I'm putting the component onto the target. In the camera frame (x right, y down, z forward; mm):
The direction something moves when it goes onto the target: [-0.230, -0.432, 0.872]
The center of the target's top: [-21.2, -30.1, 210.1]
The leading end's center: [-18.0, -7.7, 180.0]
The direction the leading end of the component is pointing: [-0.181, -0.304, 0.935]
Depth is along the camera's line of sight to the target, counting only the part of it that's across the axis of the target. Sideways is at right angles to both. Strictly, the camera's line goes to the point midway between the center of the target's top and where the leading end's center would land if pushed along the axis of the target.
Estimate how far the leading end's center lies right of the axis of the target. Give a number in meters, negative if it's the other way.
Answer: -0.007
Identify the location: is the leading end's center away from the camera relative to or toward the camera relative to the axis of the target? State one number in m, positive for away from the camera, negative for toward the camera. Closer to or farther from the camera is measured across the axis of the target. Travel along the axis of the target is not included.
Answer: 0.005
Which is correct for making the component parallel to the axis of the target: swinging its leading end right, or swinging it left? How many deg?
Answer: 0 degrees
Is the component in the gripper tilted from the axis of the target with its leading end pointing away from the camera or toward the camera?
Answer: Away
